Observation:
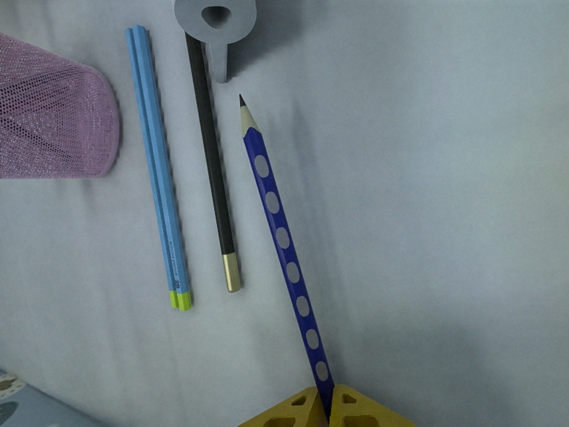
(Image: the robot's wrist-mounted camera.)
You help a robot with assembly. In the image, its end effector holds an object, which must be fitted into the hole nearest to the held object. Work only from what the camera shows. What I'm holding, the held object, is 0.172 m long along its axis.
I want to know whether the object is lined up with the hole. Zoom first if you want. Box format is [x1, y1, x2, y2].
[120, 0, 350, 230]
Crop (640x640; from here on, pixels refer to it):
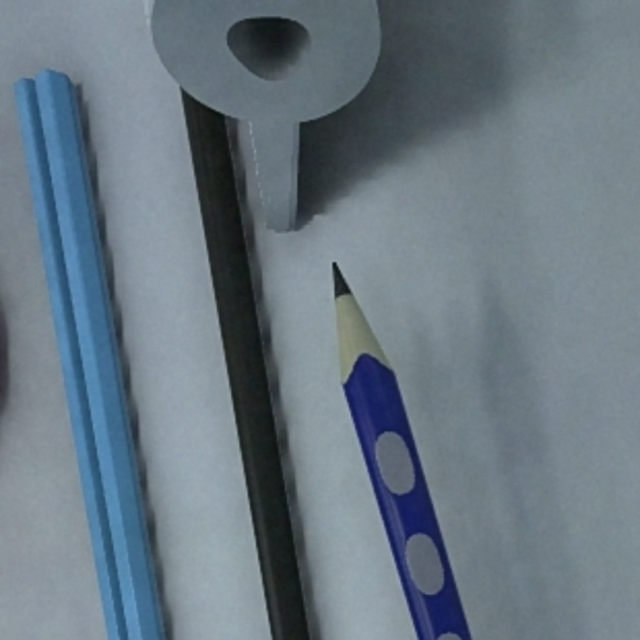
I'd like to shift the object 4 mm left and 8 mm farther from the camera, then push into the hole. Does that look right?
Not yet. That move goes the wrong way. Swing the object's tail end 8 degrees left, pivoting on its leading end. Shift the object 4 mm left and 8 mm closer to the camera. Then slide it straight in.
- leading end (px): [334, 263]
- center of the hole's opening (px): [270, 48]
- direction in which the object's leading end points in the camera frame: [-0.28, -0.96, -0.08]
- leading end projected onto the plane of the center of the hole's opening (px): [308, 95]
